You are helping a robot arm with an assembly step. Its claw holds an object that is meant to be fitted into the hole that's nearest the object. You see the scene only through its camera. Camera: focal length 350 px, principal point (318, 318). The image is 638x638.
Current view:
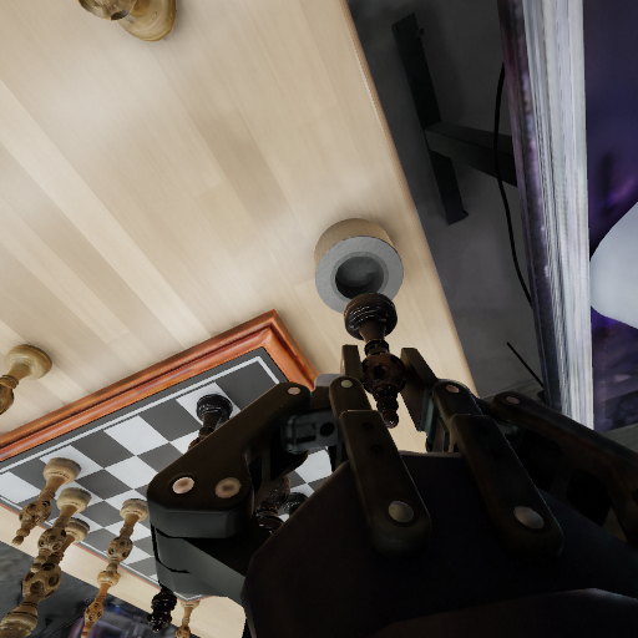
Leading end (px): (368, 311)
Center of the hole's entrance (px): (359, 278)
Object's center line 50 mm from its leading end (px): (383, 387)
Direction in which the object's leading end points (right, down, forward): [-0.03, -0.67, 0.74]
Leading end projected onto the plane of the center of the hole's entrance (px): (360, 281)
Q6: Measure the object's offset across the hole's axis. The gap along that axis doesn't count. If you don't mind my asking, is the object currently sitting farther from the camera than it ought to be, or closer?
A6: farther
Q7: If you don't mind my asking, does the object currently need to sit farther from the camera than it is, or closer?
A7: closer
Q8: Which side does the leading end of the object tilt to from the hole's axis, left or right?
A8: Right
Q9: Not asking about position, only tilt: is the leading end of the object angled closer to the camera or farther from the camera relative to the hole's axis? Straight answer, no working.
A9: Closer
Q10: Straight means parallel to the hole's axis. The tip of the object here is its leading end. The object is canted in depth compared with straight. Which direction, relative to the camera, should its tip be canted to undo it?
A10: Away from the camera
